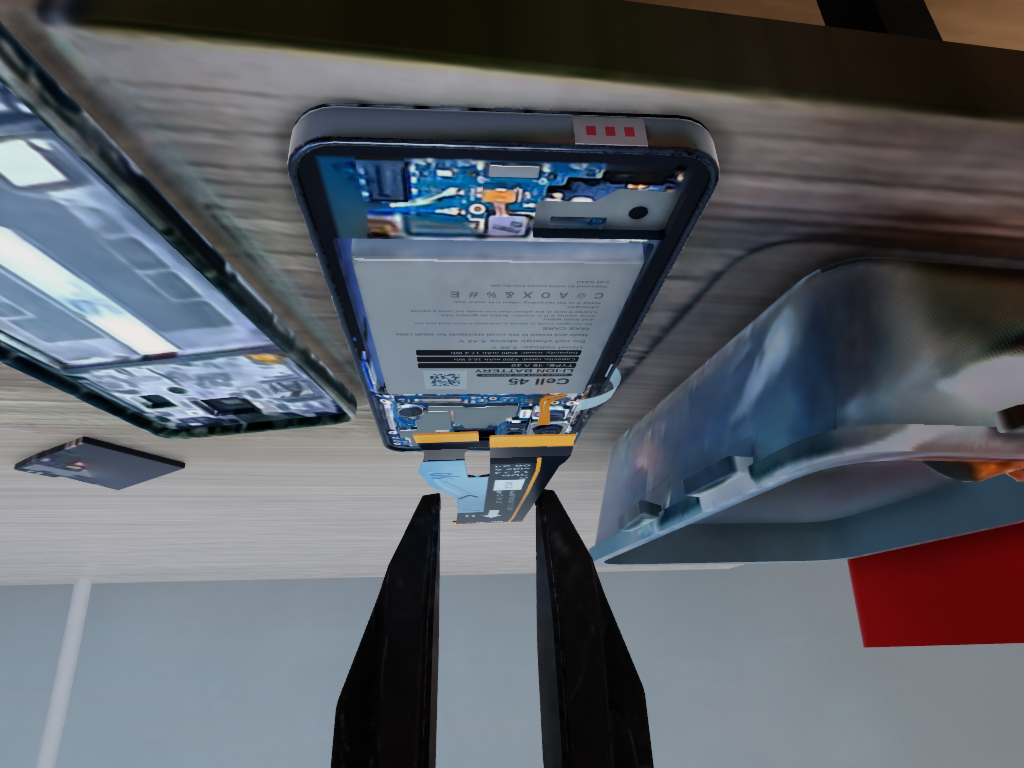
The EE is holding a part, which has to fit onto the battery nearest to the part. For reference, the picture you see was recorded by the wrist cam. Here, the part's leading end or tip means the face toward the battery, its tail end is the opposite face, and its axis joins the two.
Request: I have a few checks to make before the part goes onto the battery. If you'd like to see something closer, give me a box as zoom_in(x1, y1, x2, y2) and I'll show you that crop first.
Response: zoom_in(280, 150, 850, 720)
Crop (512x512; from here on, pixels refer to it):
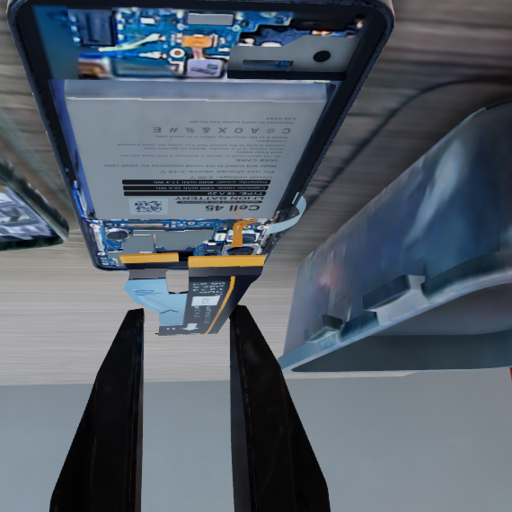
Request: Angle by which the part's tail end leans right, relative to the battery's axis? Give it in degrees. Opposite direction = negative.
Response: 0
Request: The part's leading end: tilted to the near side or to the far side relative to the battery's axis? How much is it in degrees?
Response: near side, 3°
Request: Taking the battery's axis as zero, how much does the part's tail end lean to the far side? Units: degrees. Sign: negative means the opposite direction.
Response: 3
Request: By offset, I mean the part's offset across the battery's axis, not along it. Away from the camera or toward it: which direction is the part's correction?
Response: Away from the camera.
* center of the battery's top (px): [191, 171]
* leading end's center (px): [193, 306]
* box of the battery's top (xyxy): [60, 96, 329, 220]
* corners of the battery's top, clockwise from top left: [60, 96], [329, 98], [274, 218], [97, 220]
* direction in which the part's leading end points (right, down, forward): [-0.04, -0.94, 0.35]
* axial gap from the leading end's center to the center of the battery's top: 40 mm
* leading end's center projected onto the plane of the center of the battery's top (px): [189, 159]
